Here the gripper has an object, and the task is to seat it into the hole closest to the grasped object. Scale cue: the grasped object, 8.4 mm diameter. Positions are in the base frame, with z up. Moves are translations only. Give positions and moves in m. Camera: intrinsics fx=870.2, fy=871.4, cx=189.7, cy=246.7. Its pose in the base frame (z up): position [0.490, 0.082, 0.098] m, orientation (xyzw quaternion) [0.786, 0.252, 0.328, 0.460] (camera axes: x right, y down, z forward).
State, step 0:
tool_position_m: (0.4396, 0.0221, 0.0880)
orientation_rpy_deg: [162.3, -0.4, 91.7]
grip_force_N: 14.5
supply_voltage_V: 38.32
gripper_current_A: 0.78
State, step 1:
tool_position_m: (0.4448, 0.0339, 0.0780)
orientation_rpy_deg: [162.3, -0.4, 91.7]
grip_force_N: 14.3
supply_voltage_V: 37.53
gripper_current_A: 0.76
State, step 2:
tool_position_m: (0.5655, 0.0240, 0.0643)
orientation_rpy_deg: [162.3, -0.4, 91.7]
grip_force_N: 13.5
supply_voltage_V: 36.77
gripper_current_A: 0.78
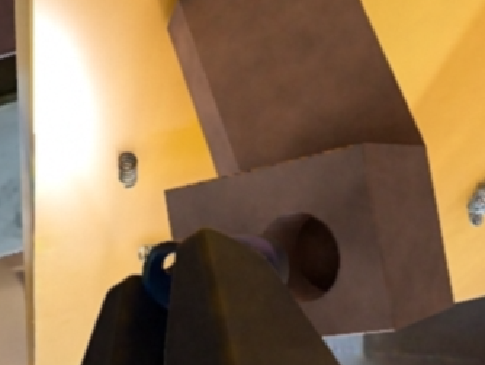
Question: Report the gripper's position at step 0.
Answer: (0.4396, 0.0221, 0.0880)
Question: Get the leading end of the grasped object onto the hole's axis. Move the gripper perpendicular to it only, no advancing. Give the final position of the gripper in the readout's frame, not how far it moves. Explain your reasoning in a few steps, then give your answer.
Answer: Now at (0.5655, 0.0240, 0.0643)
Move by (0.0002, 0.0025, 0.0005)
x: 0.5655 + 0.0002 = 0.5657
y: 0.0240 + 0.0025 = 0.0265
z: 0.0643 + 0.0005 = 0.0648
Final answer: (0.5657, 0.0265, 0.0648)
